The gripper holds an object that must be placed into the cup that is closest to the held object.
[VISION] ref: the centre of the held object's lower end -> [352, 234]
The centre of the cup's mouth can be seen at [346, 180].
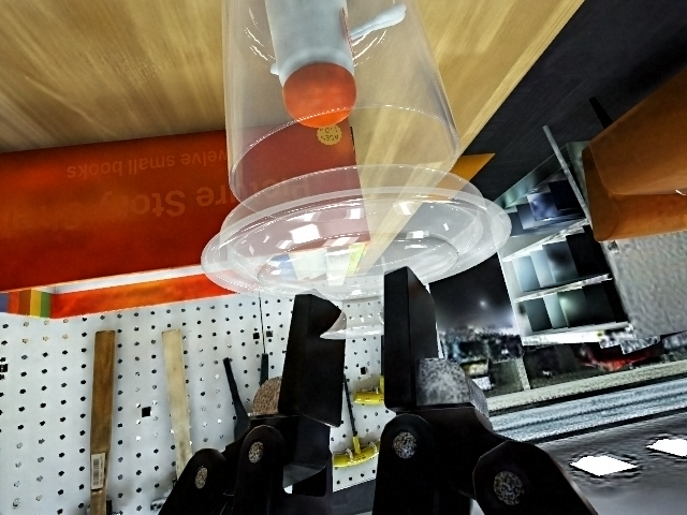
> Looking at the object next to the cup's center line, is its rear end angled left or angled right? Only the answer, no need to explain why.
left
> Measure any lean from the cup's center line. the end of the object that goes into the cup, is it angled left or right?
right
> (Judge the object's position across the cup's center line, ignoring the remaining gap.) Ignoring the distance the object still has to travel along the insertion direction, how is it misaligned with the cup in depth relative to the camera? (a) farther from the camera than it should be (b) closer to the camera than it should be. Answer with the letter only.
b
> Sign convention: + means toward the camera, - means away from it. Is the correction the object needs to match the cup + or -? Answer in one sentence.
The correction is -.
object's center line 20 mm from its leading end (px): [360, 292]
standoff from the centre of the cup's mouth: 28.3 mm
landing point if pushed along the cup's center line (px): [339, 158]
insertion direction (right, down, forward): [-0.16, -0.96, 0.25]
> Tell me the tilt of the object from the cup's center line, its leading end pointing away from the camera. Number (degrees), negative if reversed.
4
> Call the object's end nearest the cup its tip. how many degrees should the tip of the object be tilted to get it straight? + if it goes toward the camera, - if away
+4°
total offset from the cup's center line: 17.3 mm
